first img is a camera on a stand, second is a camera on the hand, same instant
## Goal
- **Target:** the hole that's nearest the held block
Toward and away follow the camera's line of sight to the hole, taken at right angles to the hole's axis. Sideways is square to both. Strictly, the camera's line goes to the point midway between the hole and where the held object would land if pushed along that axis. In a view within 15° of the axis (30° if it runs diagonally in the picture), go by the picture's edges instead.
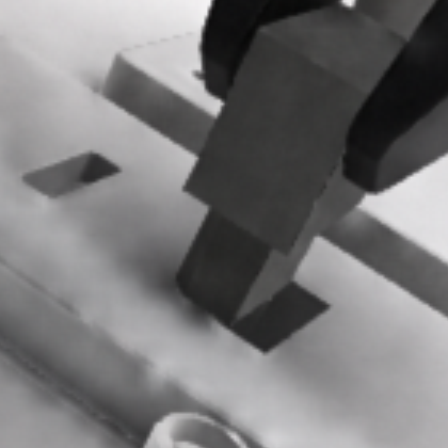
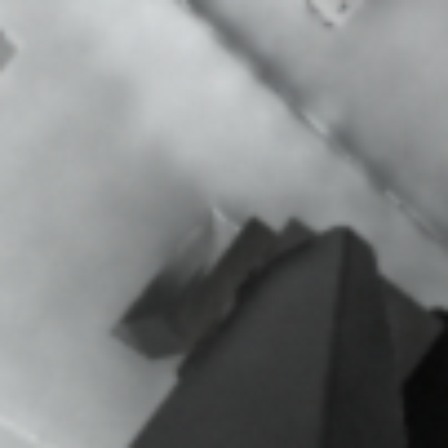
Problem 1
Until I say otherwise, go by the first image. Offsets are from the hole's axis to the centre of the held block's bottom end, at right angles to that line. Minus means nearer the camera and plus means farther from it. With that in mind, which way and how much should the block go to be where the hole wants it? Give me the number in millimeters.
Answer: +2.7 mm
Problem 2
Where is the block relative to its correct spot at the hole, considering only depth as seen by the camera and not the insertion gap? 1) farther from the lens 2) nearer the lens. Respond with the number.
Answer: 2
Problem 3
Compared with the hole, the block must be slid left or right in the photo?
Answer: Right
